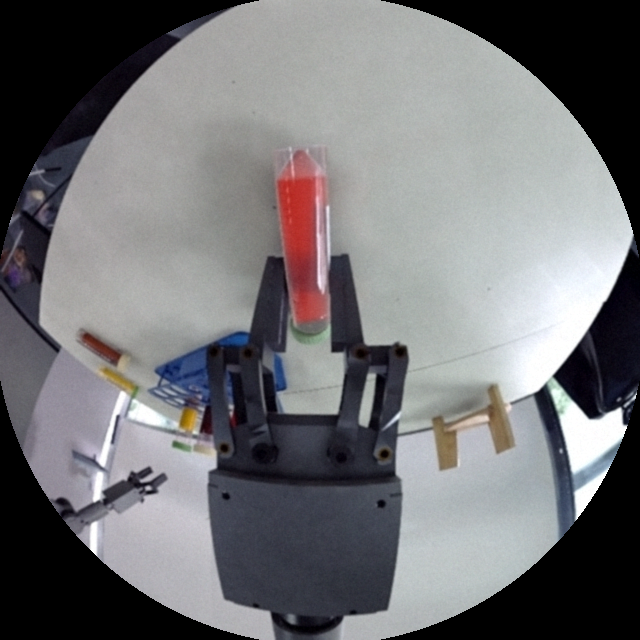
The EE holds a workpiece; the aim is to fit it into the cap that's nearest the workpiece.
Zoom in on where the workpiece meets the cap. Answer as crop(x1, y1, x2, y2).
crop(180, 180, 450, 450)
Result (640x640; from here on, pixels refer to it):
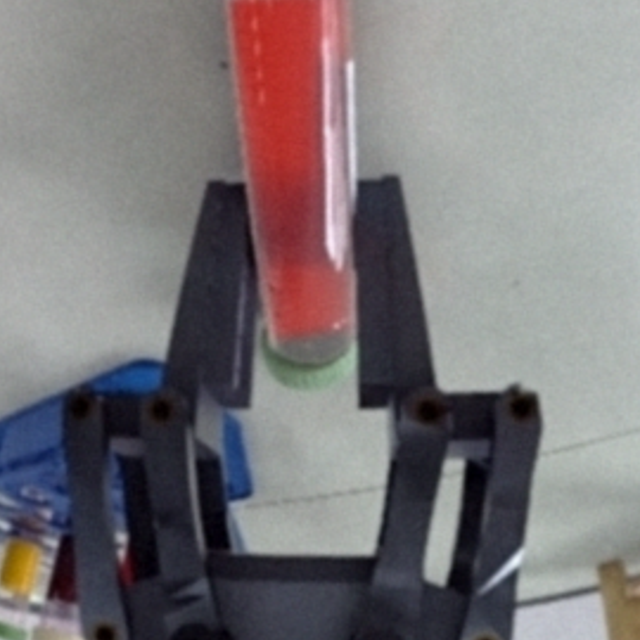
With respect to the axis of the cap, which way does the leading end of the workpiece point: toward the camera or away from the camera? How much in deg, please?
Toward, 4°
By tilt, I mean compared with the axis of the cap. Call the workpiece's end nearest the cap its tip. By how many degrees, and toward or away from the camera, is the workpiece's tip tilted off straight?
4 degrees, toward the camera.
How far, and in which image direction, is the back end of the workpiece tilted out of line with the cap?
5° to the right
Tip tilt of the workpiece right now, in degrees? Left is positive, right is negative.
+5°
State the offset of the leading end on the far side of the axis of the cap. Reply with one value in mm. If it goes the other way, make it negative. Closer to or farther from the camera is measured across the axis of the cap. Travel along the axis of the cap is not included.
-14.9
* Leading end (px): (312, 333)
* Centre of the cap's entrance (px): (307, 334)
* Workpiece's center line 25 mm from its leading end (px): (307, 266)
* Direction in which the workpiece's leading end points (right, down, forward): [0.04, 0.75, 0.66]
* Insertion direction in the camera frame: [0.11, 0.68, 0.72]
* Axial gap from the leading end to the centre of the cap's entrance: 15.6 mm
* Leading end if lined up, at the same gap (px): (301, 302)
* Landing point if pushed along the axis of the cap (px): (319, 365)
